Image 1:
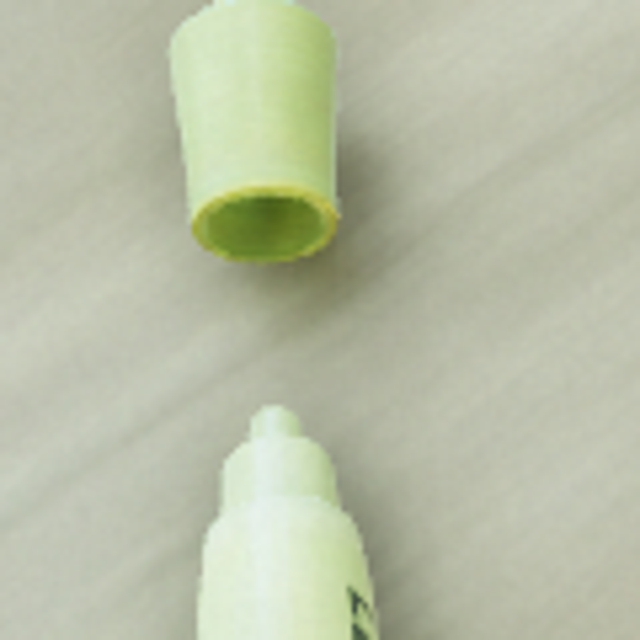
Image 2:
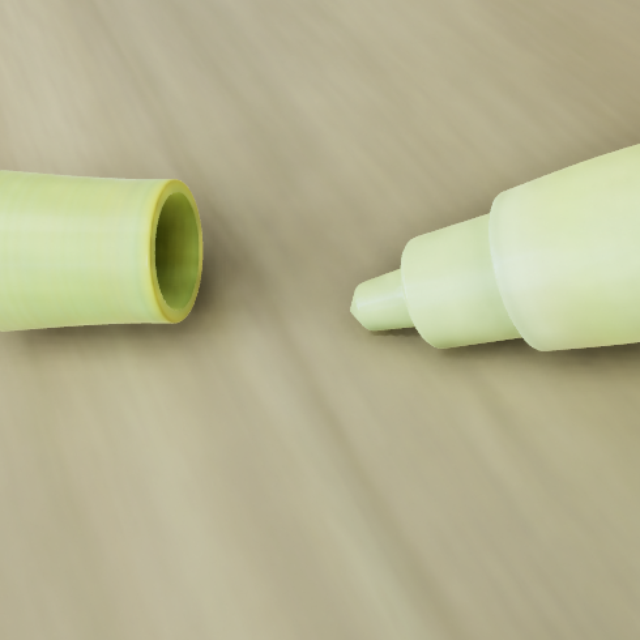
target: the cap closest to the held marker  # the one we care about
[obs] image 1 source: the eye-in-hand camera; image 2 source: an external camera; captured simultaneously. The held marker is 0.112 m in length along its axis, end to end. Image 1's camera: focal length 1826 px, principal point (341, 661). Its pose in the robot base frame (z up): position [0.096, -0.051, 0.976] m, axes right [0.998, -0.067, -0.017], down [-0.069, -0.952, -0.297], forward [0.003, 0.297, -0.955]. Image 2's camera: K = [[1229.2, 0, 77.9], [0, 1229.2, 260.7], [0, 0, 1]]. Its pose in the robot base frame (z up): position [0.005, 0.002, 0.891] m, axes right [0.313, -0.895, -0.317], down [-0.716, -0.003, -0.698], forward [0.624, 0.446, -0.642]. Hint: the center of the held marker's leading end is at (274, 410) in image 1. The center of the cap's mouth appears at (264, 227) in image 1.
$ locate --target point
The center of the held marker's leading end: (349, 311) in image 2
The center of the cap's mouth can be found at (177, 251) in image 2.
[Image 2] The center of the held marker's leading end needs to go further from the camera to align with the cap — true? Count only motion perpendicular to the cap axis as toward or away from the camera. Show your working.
Image 2: leading end at (349, 311), cap at (177, 251)
Image 1: leading end at (274, 410), cap at (264, 227)
Let g be the gap along the axis, d the offset away from image 2's camera, and s the offset downward in image 2
s ≈ 6.2 mm
In image 2 it looks 18.3 mm out along the axis: 0.93 g + 0.37 d - 0.01 s = 18.3
In image 1 it looks -0.2 mm across the axis (right is positive): 0.7 d - 0.71 s = -0.2
Solving: g = 17.4 mm, d = 6.0 mm
Final answer: no
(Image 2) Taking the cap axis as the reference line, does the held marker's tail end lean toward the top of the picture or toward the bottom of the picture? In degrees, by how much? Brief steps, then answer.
Leading end at (349, 311)
20 mm back along its center line: (532, 268)
If it were straight, that would be at (549, 315)
The difference has a component of 46.8 px toward the top of the picture
At about 10.2 px/mm, that's 46.8 / 10.2 = 4.6 mm
Its tail end leans asin(4.6 / 20) = 13° that way, so its leading end points toward the bottom of the picture
Final answer: up, 13 deg
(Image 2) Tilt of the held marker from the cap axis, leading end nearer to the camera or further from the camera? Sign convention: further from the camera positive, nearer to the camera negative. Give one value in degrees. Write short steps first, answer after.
If it were straight, the held marker would be seen about 76° from end-on
It's seen about 63° from end-on
Its tail end leans 76 - 63 = 13° nearer to the camera, so its leading end points further from the camera
Final answer: 13
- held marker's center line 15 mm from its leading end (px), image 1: (280, 514)
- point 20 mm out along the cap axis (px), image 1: (275, 397)
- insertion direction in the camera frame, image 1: [-0.07, -0.95, 0.30]
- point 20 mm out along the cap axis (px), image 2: (361, 251)
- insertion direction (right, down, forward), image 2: [-0.90, 0.00, 0.45]
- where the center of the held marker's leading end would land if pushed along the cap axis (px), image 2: (197, 307)
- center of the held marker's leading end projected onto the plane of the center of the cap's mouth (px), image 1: (265, 268)
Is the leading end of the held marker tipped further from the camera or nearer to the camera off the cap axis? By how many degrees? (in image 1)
further, 19 deg
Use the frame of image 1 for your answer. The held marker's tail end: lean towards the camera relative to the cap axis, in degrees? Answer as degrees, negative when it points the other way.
19
